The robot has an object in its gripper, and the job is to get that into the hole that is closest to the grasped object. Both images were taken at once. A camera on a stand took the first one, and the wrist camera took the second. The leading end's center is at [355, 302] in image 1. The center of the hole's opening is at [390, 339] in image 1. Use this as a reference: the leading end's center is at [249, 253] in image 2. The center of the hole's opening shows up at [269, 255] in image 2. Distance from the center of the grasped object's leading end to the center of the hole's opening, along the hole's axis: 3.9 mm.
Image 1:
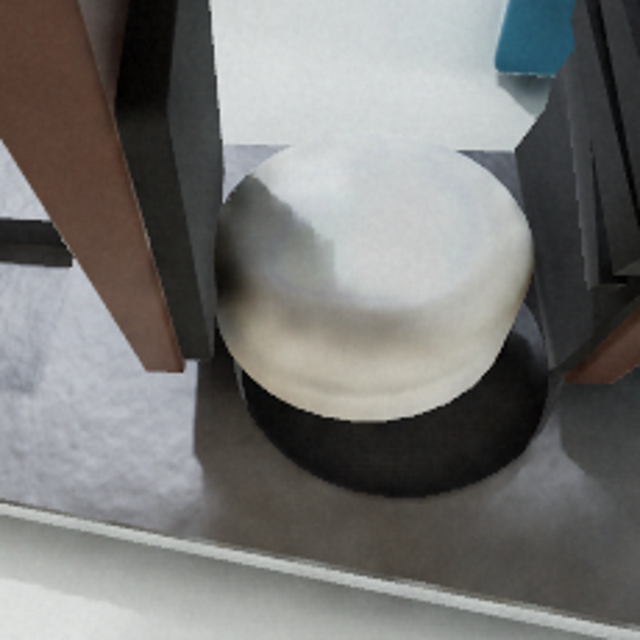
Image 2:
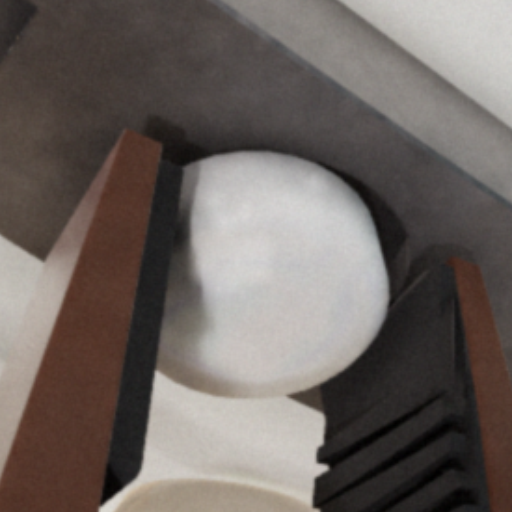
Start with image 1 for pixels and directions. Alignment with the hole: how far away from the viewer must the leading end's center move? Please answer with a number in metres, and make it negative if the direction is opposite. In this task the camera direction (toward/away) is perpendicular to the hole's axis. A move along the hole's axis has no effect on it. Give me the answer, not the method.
-0.0025
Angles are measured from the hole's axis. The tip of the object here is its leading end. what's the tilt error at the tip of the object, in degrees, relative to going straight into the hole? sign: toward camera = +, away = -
+13°
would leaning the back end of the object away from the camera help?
no
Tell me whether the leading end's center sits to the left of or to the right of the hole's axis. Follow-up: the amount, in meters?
0.0043 m left
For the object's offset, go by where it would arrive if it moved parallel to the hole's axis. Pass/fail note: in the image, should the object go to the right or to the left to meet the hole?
To the right
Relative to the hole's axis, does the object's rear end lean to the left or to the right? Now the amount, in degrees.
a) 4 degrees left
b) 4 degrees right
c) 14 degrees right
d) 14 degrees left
b
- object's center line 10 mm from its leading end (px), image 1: [366, 239]
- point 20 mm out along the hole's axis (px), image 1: [404, 249]
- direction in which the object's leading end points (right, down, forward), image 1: [0.11, 0.56, 0.82]
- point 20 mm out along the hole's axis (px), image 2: [247, 379]
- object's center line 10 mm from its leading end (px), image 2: [253, 307]
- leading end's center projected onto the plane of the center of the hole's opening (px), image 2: [254, 230]
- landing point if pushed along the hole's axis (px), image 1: [354, 317]
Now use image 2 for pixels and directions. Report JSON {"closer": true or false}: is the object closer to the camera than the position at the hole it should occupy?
{"closer": true}
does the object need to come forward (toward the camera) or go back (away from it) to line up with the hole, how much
back, 4.2 mm
